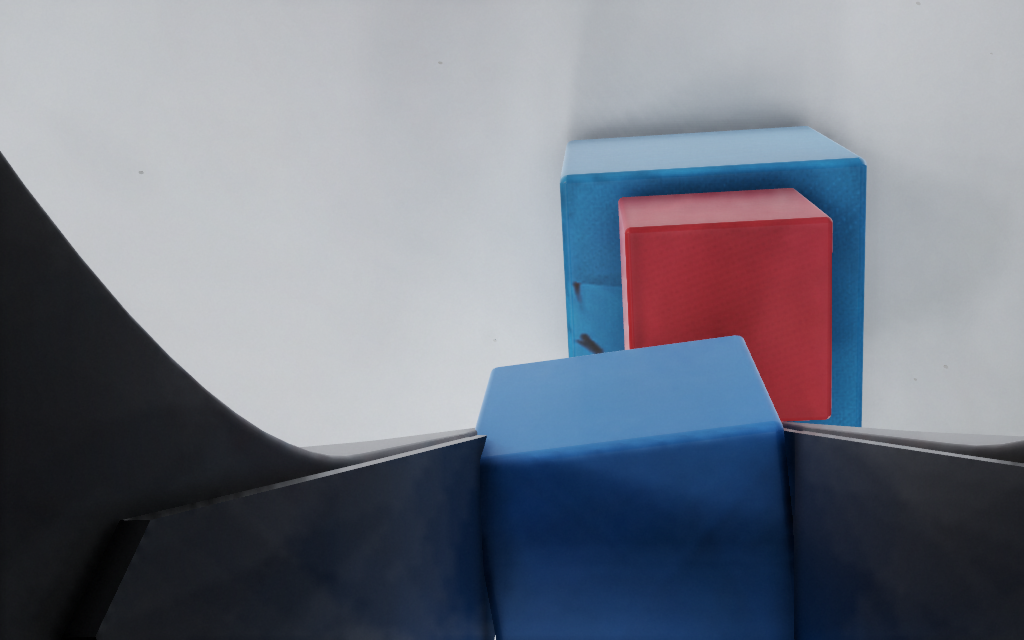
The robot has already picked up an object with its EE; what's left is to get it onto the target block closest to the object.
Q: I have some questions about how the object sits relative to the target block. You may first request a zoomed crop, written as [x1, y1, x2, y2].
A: [380, 20, 1000, 640]
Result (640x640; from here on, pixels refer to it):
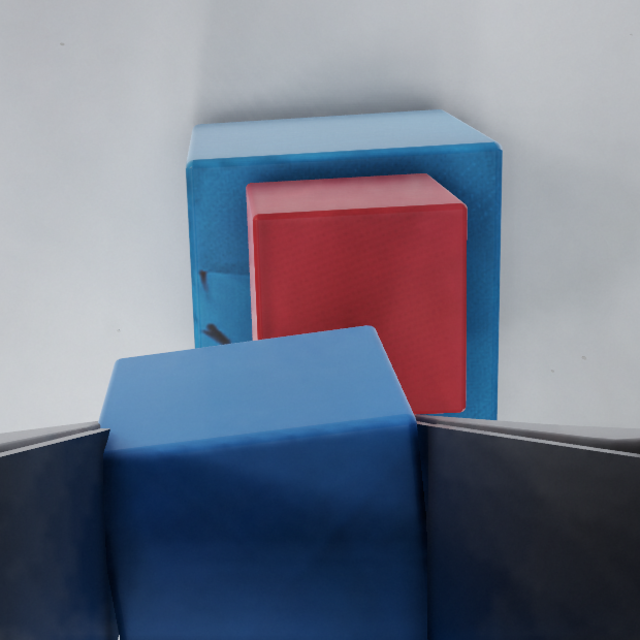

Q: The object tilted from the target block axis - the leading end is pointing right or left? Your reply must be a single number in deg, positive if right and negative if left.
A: 0

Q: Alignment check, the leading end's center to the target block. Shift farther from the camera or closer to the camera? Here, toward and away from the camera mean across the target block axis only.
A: closer

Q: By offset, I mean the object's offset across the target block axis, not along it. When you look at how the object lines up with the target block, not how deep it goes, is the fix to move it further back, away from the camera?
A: No

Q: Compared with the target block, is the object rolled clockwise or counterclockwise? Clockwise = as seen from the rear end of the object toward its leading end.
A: counterclockwise

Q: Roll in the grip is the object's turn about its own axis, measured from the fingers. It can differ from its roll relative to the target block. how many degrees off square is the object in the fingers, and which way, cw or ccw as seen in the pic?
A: 7° ccw

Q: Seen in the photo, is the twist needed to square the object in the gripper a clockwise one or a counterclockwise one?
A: It's a clockwise twist.
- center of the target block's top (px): (361, 316)
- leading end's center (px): (259, 459)
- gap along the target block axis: 30.2 mm
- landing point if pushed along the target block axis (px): (251, 375)
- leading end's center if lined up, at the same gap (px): (393, 390)
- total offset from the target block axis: 17.2 mm
